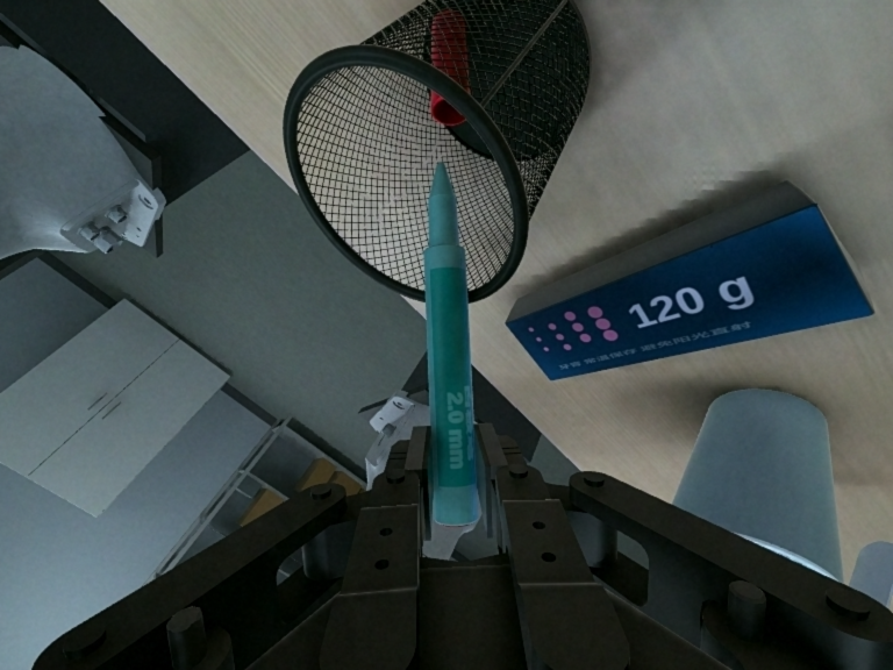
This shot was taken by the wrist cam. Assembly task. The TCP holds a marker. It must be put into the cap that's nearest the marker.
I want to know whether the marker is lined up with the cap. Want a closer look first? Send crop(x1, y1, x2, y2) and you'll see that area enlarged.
crop(320, 60, 530, 270)
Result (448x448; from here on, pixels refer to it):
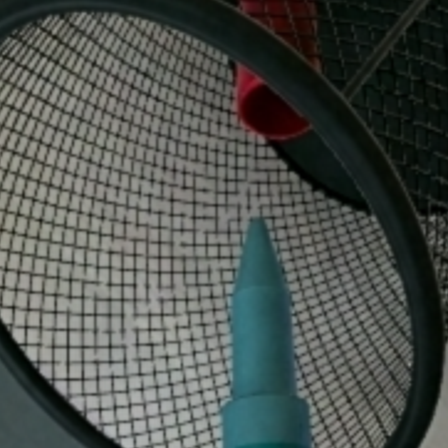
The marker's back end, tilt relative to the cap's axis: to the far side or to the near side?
far side
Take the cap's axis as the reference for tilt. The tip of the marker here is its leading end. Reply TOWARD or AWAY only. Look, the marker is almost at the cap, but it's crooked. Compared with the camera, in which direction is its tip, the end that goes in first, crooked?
TOWARD
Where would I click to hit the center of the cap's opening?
[279, 109]
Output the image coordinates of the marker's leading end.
[257, 221]
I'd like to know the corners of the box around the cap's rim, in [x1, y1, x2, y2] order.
[243, 80, 315, 135]
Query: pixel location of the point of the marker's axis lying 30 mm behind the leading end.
[264, 379]
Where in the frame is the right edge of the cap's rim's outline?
[316, 107]
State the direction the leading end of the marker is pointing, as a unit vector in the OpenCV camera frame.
[-0.04, -0.99, 0.11]
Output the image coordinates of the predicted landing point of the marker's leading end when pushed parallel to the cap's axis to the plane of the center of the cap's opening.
[254, 111]
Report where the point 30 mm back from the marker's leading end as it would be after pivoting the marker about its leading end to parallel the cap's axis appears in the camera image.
[261, 371]
